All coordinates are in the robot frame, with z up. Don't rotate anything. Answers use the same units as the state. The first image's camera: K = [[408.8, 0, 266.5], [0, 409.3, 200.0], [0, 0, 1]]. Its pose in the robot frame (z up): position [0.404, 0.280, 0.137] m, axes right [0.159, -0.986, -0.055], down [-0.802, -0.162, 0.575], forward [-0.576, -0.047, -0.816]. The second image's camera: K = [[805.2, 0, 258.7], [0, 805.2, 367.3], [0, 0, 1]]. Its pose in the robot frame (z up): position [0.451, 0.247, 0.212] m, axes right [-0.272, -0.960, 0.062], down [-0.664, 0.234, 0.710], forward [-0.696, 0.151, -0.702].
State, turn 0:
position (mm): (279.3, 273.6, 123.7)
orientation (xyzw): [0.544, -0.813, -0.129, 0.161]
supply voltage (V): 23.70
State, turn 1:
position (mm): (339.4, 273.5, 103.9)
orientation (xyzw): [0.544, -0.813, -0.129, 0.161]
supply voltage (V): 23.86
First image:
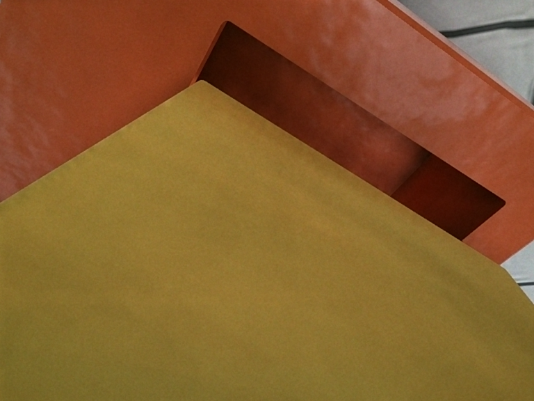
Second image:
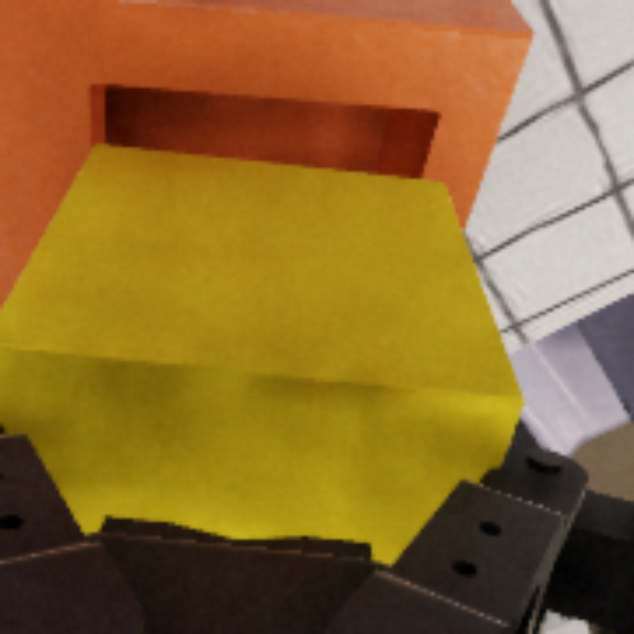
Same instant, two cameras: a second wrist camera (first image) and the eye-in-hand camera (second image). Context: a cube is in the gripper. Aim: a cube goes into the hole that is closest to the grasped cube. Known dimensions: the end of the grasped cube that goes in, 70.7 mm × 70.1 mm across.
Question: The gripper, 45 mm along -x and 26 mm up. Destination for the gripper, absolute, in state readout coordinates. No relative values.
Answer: (294.4, 273.5, 129.9)
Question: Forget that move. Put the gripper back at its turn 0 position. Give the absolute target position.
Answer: (279.3, 273.6, 123.7)
